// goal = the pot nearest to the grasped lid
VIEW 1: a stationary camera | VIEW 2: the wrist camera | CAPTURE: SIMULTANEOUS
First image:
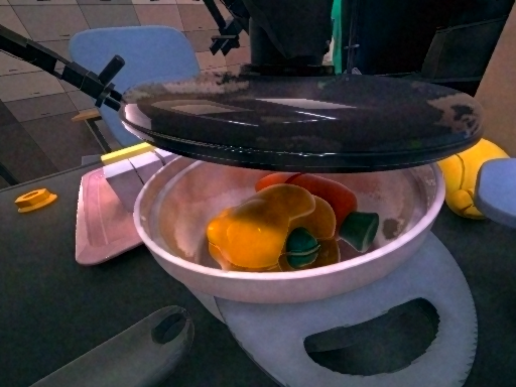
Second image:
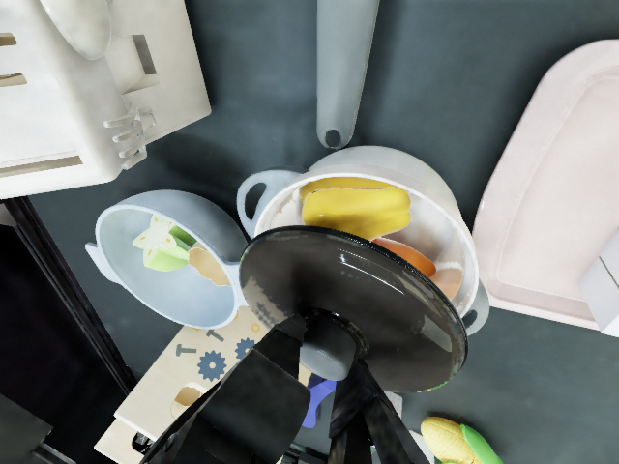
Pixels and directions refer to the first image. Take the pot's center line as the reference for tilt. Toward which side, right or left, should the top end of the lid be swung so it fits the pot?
left
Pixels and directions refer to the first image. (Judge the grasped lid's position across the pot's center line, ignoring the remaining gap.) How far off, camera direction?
4 mm too far from the camera.
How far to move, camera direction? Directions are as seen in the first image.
4 mm toward the camera.
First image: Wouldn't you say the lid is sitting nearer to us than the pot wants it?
No
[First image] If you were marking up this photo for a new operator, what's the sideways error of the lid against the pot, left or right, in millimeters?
Right, 8 mm
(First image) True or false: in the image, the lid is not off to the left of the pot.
True
